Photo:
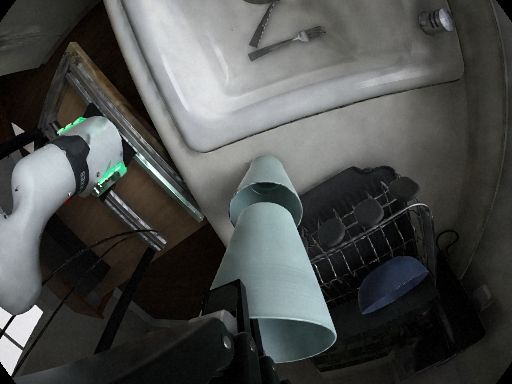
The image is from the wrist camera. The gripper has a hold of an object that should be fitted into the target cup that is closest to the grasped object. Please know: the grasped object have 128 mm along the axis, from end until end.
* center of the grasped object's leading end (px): [265, 223]
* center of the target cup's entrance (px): [265, 214]
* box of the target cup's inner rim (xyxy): [229, 182, 301, 240]
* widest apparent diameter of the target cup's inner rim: 72 px
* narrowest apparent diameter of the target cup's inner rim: 58 px
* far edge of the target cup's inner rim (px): [264, 240]
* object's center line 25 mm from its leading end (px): [265, 240]
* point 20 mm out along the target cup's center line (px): [265, 224]
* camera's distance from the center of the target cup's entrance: 25.1 cm
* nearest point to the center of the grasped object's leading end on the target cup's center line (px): [265, 231]
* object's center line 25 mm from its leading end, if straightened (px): [265, 240]
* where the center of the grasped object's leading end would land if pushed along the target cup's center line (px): [266, 206]
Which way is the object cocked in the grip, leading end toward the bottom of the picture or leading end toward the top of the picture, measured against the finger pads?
up
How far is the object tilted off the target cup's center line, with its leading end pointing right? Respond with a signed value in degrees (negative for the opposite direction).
-0.8
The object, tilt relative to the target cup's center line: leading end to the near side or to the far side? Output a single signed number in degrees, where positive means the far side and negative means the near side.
0.9
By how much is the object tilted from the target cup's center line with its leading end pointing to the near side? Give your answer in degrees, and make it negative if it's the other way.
-0.9
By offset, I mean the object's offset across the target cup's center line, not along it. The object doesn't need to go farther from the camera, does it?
Yes, it does.
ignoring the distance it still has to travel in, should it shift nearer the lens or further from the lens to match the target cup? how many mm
further from the lens, 11 mm
